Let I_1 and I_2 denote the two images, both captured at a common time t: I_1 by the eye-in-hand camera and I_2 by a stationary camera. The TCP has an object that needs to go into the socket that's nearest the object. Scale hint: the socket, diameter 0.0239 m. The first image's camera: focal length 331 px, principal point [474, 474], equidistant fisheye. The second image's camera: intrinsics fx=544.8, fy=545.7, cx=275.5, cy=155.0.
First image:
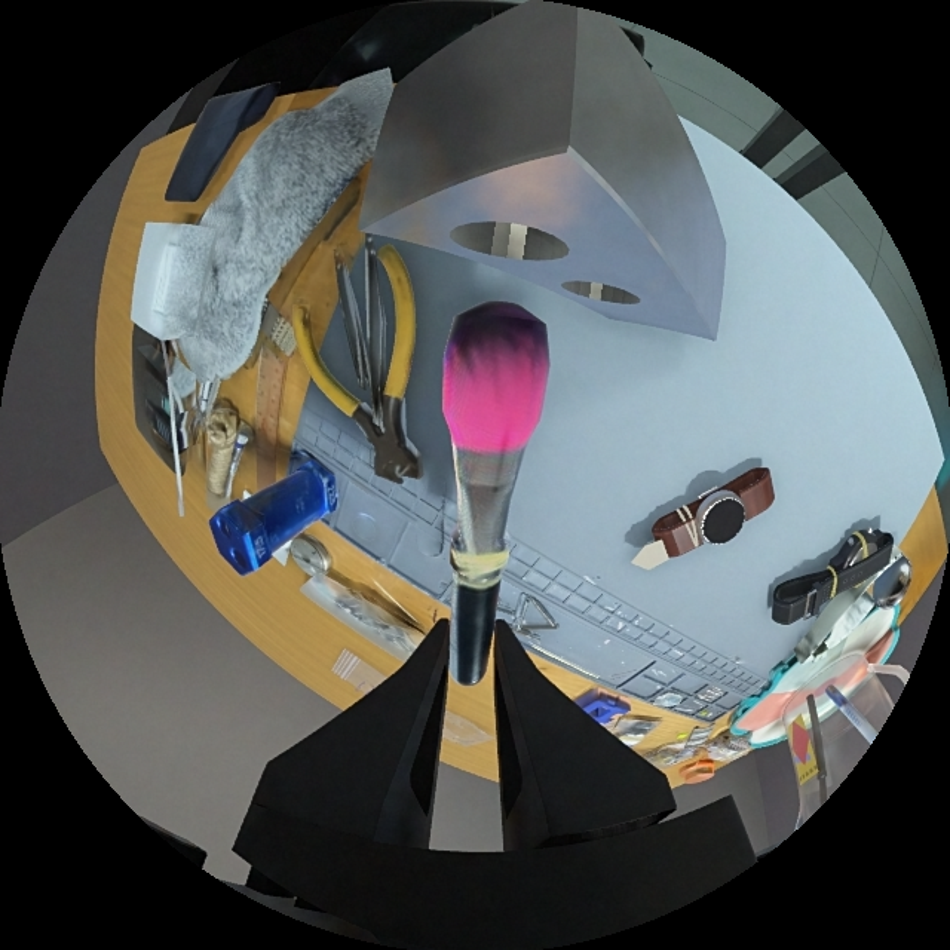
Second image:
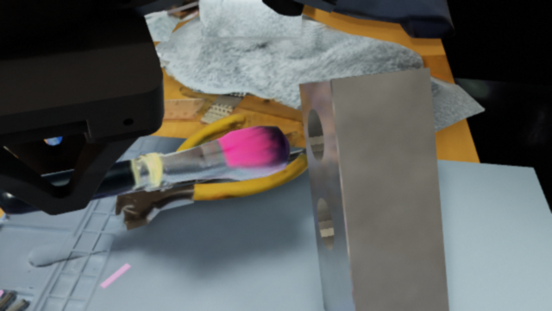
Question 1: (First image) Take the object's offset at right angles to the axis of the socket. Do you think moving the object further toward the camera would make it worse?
No

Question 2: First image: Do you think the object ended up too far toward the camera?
No

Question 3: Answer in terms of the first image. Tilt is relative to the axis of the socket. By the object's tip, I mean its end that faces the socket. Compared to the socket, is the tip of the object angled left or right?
Left.
